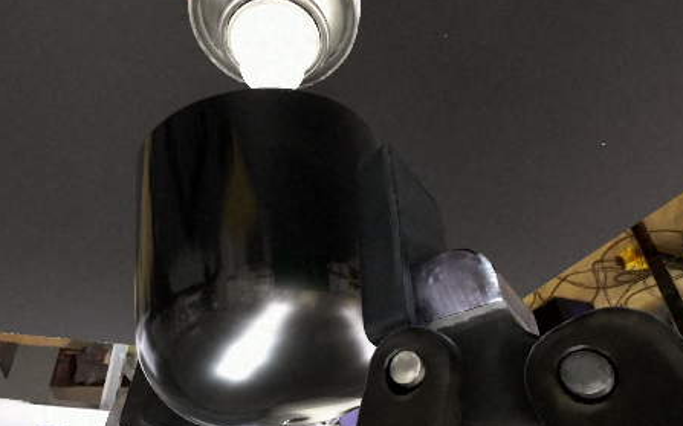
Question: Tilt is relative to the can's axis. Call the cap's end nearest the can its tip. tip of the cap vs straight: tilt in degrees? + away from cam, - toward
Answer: -4°
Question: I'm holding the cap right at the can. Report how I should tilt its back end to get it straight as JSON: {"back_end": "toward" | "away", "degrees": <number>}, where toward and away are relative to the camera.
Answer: {"back_end": "toward", "degrees": 4}
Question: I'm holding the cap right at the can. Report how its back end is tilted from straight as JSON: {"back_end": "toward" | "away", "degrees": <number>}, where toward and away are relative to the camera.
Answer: {"back_end": "away", "degrees": 4}
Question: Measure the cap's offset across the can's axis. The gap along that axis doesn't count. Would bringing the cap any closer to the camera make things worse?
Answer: Yes
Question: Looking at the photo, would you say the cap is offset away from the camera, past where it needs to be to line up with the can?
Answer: No
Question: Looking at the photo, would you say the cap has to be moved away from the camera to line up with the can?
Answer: Yes
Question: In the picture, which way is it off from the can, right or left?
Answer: left
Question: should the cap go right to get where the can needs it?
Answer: yes
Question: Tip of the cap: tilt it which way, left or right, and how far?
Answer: 9° to the right
